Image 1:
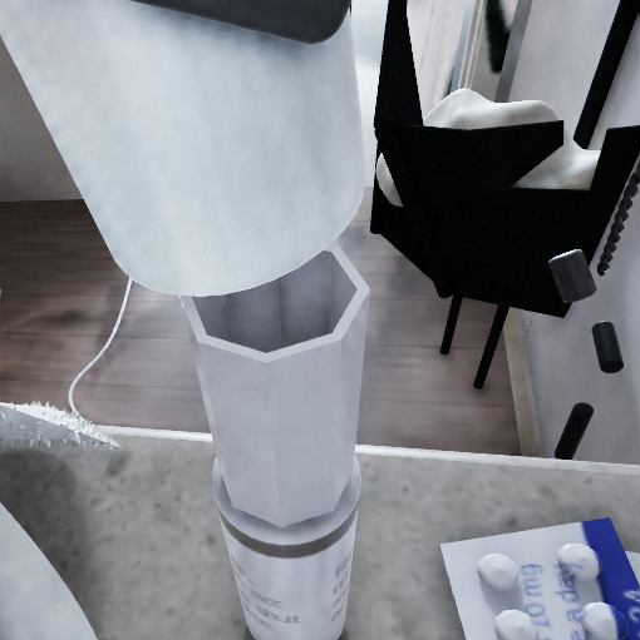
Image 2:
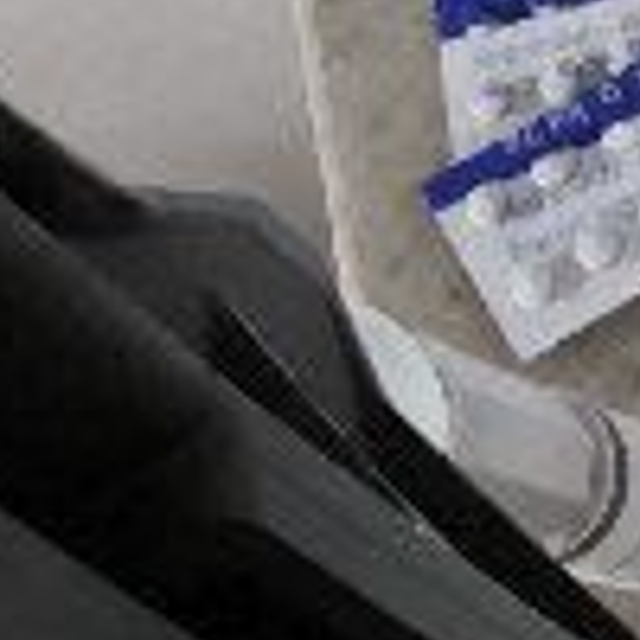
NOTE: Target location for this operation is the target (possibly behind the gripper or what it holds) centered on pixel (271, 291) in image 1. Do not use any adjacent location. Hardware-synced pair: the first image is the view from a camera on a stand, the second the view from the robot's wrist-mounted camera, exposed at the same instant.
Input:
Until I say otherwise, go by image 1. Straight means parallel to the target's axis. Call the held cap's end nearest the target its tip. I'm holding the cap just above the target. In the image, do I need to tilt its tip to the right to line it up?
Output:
No
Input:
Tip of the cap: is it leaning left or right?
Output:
Right.
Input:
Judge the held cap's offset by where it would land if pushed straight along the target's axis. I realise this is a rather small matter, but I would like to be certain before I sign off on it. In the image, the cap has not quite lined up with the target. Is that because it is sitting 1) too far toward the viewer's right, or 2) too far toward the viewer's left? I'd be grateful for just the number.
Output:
2
